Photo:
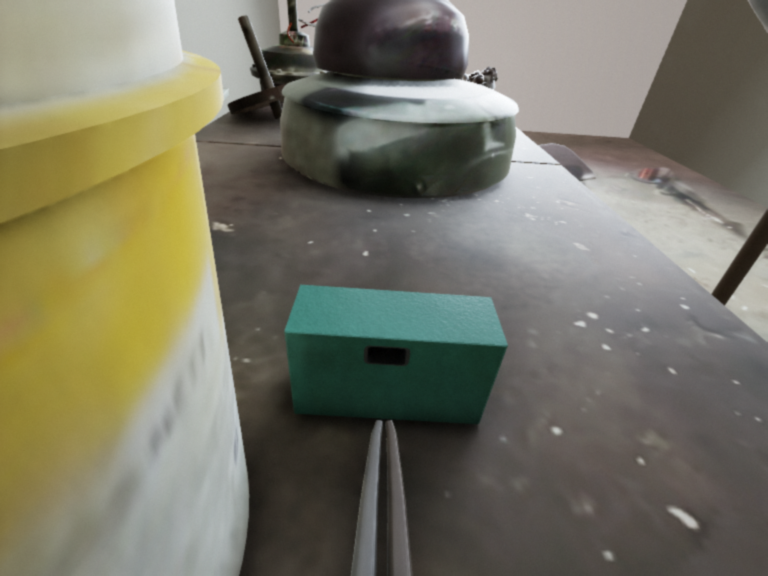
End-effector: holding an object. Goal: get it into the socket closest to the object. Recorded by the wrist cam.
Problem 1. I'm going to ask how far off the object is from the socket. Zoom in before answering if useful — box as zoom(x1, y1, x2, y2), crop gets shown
zoom(260, 296, 540, 576)
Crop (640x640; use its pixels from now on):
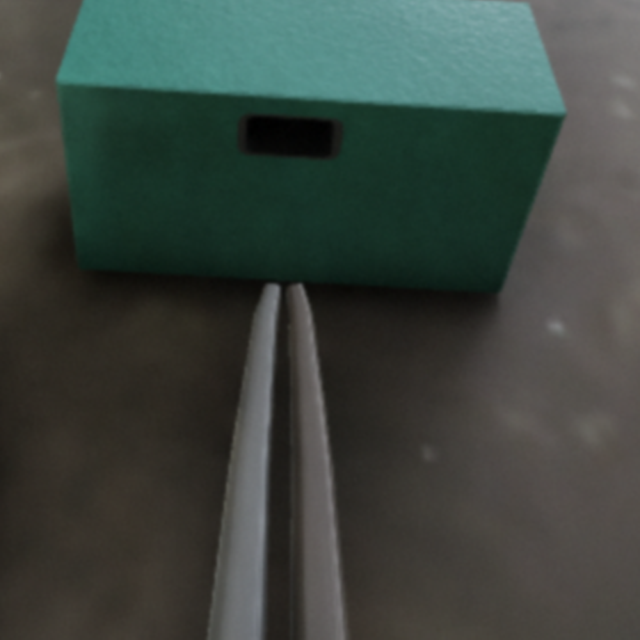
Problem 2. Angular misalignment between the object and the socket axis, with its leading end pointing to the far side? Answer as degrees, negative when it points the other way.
-1
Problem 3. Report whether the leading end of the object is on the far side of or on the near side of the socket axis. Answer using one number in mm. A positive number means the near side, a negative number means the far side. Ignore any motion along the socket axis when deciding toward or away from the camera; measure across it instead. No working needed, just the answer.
-5
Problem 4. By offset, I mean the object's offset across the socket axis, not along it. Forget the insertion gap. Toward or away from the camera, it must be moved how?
Toward the camera
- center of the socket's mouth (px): (289, 137)
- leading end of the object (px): (283, 287)
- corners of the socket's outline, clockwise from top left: (244, 115), (338, 121), (333, 158), (242, 152)
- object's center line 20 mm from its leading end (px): (282, 428)
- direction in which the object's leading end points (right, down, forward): [0.01, -0.60, 0.80]
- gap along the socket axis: 25 mm
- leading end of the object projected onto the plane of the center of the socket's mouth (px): (286, 156)
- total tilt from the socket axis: 1°
